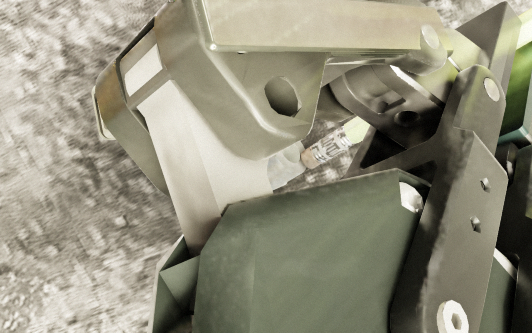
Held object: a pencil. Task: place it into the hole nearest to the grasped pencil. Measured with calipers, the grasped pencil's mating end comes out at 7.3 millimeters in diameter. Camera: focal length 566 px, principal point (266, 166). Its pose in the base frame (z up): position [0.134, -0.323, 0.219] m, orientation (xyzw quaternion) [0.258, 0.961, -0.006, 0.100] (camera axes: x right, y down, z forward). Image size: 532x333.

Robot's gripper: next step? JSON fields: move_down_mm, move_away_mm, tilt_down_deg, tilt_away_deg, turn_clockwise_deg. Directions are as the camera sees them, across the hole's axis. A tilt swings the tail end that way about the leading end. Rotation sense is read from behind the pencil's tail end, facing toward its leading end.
{"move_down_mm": -6.0, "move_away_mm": -4.8, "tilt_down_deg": 0, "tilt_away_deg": -1, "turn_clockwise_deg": 0}
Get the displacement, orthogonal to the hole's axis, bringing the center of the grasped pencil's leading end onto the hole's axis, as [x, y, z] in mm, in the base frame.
[2.2, -5.7, 4.6]
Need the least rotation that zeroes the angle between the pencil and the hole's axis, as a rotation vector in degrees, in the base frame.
[0, 1, 0]
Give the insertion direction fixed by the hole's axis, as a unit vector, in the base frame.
[0.90, 0.00, -0.44]
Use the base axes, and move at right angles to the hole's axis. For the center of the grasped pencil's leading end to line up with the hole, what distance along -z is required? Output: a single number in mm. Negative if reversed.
-5
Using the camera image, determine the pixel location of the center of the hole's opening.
(289, 149)
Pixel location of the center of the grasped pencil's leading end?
(307, 160)
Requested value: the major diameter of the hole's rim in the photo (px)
29 px
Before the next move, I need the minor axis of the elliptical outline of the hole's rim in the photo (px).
16 px
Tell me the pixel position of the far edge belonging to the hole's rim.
(296, 145)
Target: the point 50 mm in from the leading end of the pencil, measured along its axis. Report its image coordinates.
(433, 84)
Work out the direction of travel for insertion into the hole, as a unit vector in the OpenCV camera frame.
[-0.68, 0.43, 0.60]
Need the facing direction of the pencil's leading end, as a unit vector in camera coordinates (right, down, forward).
[-0.69, 0.43, 0.58]
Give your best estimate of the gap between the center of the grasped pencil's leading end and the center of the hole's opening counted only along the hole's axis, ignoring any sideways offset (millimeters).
0 mm
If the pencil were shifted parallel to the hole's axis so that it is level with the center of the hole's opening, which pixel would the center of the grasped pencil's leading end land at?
(306, 161)
